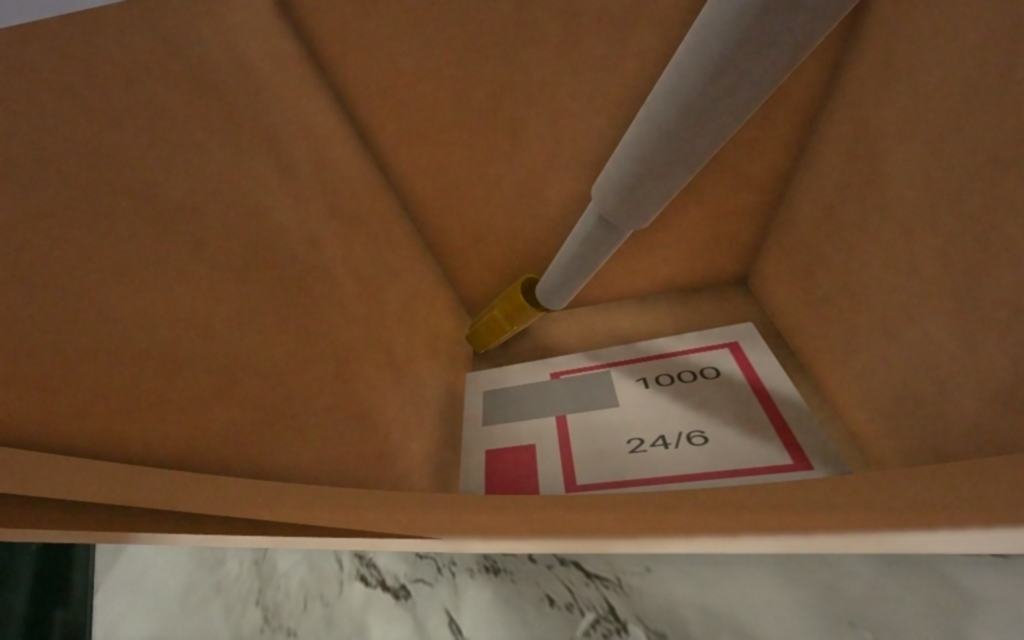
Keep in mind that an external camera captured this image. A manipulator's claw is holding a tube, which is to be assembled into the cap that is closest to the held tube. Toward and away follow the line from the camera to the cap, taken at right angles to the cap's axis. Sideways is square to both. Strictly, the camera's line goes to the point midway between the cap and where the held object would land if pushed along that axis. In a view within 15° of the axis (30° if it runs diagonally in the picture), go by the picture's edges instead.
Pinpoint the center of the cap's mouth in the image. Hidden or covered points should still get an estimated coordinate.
(536, 292)
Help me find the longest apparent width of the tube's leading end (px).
35
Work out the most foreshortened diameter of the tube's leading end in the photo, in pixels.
28
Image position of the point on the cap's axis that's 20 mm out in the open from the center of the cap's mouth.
(597, 243)
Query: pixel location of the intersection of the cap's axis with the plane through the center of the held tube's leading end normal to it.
(548, 283)
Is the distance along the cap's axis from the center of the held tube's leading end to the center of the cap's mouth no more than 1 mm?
no
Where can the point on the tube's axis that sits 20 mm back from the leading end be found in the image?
(600, 231)
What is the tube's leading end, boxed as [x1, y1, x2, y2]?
[535, 279, 568, 310]
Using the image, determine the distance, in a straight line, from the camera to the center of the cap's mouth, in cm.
7.1 cm
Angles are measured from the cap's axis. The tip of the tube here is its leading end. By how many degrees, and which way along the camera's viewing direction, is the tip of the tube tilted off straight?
9° away from the camera
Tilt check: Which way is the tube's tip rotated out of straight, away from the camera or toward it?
The tip is rotated 9° away from the camera.
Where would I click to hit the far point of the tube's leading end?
(562, 285)
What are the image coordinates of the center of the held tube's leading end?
(552, 294)
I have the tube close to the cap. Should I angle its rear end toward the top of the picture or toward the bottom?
Bottom
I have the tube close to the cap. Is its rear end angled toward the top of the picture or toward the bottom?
Top
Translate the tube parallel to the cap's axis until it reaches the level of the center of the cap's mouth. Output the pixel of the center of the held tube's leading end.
(539, 303)
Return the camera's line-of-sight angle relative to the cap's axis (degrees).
44
